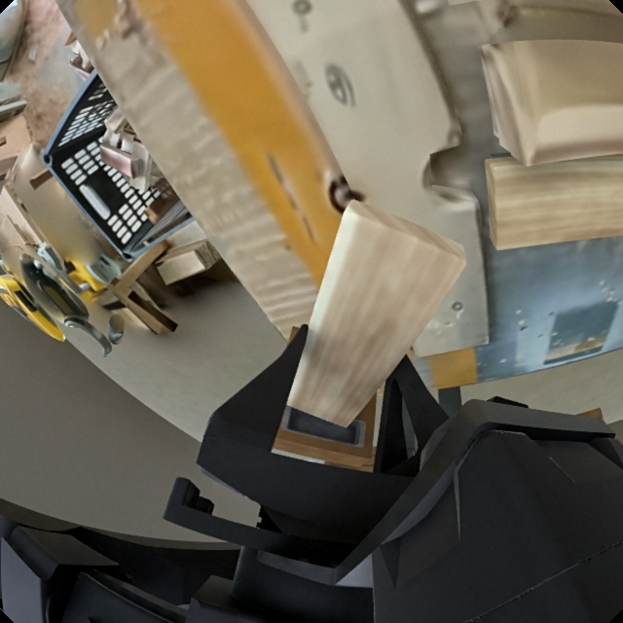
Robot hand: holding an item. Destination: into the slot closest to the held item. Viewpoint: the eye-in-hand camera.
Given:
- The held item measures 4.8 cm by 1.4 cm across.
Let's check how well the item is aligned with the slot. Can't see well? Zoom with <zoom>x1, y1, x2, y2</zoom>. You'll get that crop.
<zoom>170, 190, 470, 490</zoom>
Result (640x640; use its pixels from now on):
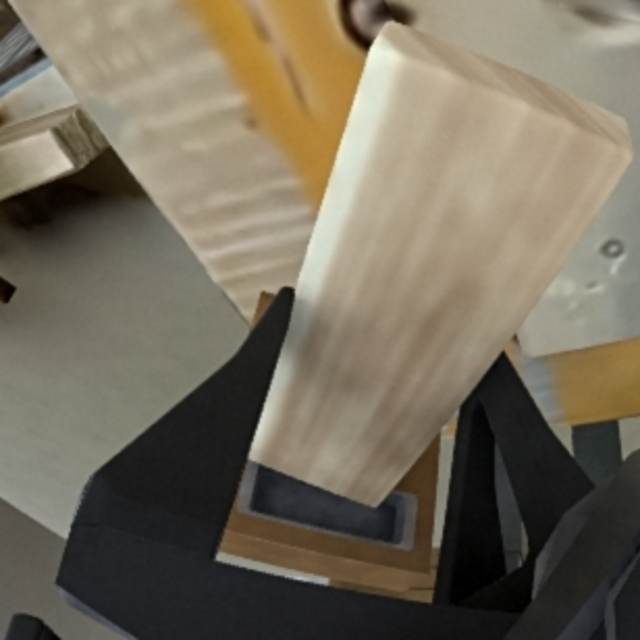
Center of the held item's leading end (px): [315, 467]
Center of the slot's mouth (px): [330, 504]
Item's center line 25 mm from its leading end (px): [334, 434]
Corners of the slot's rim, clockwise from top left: [259, 461], [407, 496], [401, 545], [247, 510]
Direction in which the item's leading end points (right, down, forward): [-0.21, 0.68, 0.71]
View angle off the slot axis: 25°
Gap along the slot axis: 1.3 mm
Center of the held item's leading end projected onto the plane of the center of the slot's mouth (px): [314, 469]

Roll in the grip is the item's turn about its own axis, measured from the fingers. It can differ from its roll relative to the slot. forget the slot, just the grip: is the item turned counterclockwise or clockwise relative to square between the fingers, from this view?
clockwise

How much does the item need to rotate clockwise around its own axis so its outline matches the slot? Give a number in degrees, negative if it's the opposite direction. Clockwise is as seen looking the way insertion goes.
-9

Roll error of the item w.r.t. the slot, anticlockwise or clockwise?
Clockwise

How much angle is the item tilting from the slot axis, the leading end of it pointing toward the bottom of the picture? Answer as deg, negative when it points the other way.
2

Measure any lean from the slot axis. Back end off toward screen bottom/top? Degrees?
Toward screen top, 2°

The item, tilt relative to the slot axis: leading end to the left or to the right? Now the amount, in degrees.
0°

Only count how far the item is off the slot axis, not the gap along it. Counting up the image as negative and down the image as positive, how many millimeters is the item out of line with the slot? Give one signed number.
-12.5 mm

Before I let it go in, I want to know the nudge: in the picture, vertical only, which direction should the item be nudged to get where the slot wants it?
Down

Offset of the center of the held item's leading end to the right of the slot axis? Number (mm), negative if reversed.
-5.3
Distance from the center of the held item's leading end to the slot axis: 13.6 mm
